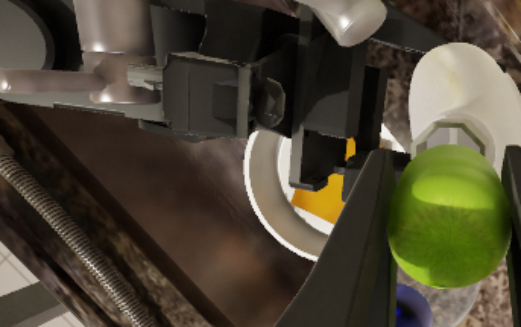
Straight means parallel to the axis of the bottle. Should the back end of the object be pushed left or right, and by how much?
Left, 11°

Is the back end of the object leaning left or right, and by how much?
Right, 11°

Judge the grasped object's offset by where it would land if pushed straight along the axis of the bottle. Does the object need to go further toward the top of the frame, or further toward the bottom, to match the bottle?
Further toward the top

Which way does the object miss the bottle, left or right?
right

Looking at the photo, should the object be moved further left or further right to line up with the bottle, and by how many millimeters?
Further left, 1.4 mm

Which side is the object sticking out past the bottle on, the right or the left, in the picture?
right

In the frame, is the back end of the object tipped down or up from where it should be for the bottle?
down

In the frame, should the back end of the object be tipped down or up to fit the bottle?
up

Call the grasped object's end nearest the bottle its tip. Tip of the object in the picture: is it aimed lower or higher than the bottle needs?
higher
